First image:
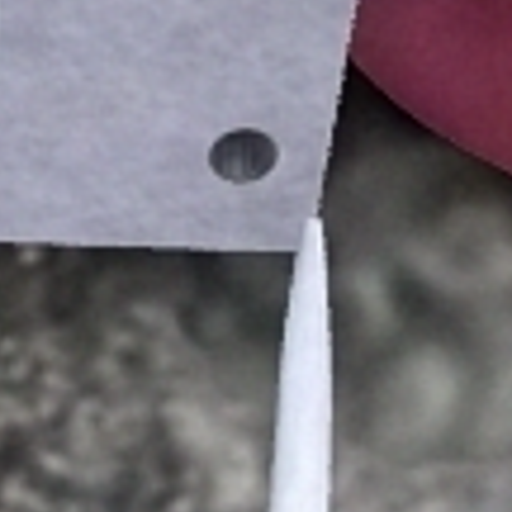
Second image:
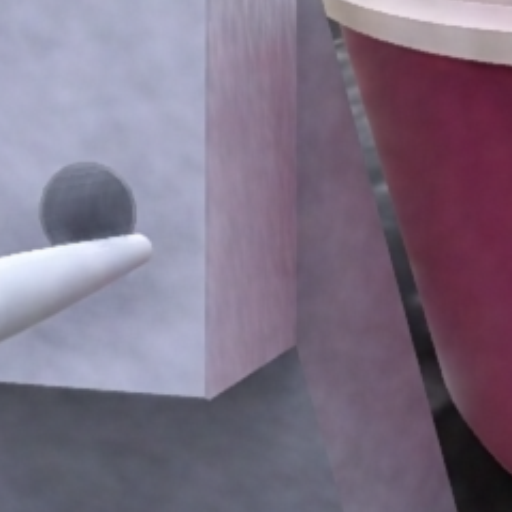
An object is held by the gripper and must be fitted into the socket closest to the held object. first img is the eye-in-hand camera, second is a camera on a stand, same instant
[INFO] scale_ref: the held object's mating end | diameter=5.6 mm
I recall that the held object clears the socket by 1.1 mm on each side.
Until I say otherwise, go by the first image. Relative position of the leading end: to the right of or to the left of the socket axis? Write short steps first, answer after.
Leading end at [311, 225], socket at [243, 155]
Gap along the axis ≈ 10.0 mm
Pushed straight in, it lands at [302, 171]
Its miss has a component of 56.3 px to the right
Scale that way ≈ 8.33 px/mm
Offset = 56.3 / 8.33 = 6.8 mm
=> Right
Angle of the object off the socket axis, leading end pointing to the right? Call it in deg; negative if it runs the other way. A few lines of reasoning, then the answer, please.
Leading end at [311, 225]
30 mm back along its center line: [302, 422]
If it were straight, that would be at [343, 411]
The difference has a component of 41.3 px to the left
At about 9.51 px/mm, that's 41.3 / 9.51 = 4.3 mm
Its back end leans asin(4.3 / 30) = 8° that way, so its leading end points to the right
=> +8
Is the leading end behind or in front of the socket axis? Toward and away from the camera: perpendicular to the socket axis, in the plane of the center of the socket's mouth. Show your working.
The first image: leading end at [311, 225], socket at [243, 155]
The second image: leading end at [138, 249], socket at [87, 212]
Let g be the gap along the axis, d the offset away from the first image's camera, and s the offset to the right in the first image
s ≈ 6.8 mm
In the first image it looks 9.1 mm out along the axis: 0.63 g + 0.78 d - 0.02 s = 9.1
In the second image it looks 3.6 mm across the axis (down is positive): 1.0 d - 0.02 s = 3.6
Solving: g = 10.0 mm, d = 3.7 mm
=> Behind
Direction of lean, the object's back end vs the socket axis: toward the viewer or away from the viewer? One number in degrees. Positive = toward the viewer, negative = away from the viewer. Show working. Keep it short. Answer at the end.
If it were straight, the object would be seen about 41° from end-on
It's seen about 44° from end-on
Its back end leans 44 - 41 = 3° away from the viewer, so its leading end points toward the viewer
=> -3
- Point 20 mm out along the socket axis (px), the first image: [258, 267]
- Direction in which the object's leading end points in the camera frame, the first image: [0.03, -0.69, 0.72]
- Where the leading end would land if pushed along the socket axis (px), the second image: [174, 238]
